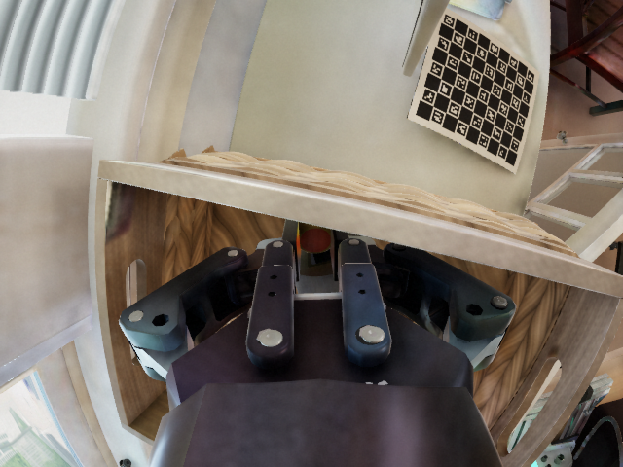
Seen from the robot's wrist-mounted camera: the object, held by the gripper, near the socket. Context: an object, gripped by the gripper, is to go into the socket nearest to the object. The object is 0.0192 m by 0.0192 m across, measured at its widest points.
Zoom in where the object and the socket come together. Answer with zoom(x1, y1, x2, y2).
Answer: zoom(250, 170, 360, 280)
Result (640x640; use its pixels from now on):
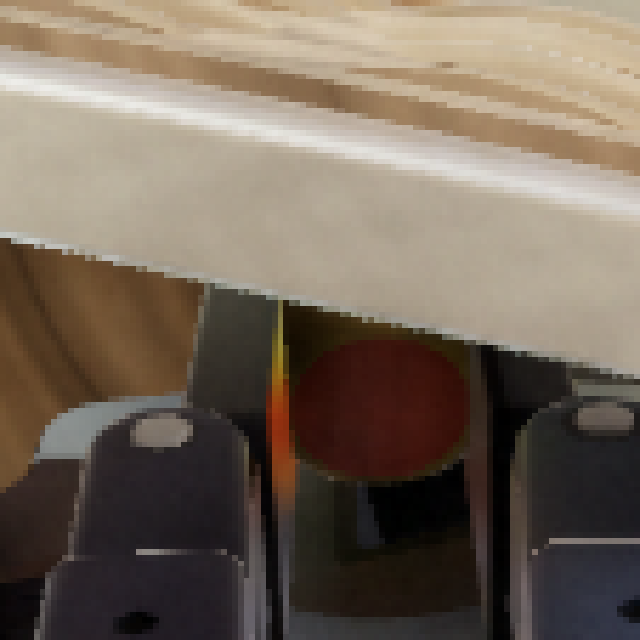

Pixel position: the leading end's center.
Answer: (378, 423)

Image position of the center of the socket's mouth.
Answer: (454, 474)

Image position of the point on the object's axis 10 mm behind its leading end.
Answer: (376, 342)

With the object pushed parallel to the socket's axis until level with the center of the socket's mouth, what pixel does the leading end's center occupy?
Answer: (399, 495)

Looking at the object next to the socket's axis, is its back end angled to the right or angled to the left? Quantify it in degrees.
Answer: 11 degrees right

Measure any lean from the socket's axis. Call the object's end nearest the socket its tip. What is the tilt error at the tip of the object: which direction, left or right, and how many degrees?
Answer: Left, 11°

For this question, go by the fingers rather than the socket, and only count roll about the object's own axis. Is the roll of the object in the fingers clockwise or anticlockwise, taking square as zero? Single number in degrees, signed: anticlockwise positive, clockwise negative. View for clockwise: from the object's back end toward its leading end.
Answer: +1

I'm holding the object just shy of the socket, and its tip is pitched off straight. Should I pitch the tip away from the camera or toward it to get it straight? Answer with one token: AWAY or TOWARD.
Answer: TOWARD

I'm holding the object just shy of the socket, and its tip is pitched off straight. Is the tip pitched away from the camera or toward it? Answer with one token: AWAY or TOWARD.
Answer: AWAY
